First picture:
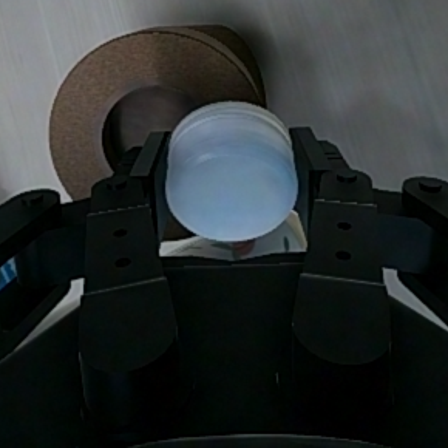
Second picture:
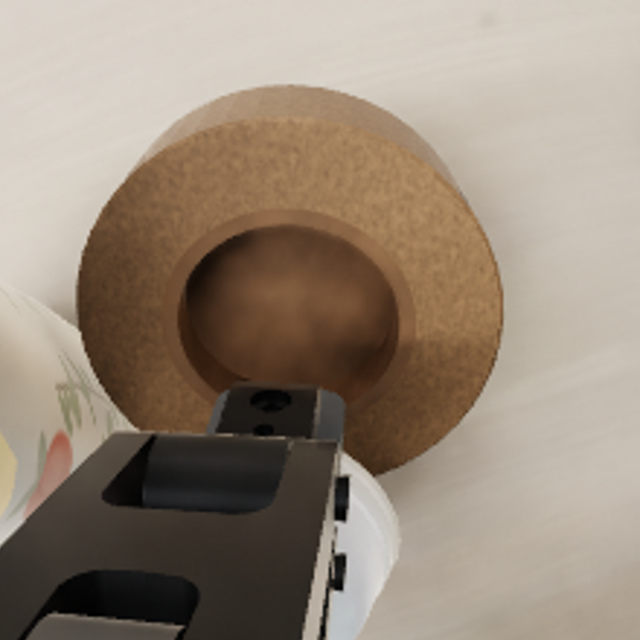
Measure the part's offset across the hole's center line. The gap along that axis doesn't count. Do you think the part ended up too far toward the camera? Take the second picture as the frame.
No

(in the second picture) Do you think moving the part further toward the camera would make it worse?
No

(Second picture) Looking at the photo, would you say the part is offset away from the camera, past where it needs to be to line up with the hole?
Yes

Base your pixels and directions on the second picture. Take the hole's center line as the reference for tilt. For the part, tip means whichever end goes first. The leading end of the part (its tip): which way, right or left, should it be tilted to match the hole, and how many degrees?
Left, 19.4°

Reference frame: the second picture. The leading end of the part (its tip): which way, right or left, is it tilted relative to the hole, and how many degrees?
Right, 19.4°

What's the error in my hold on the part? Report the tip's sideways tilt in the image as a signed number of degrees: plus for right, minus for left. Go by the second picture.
19.4°

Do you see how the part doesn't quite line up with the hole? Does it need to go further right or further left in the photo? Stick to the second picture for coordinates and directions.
It needs to go further left.

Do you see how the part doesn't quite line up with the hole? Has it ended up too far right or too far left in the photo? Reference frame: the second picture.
It's ended up too far right.
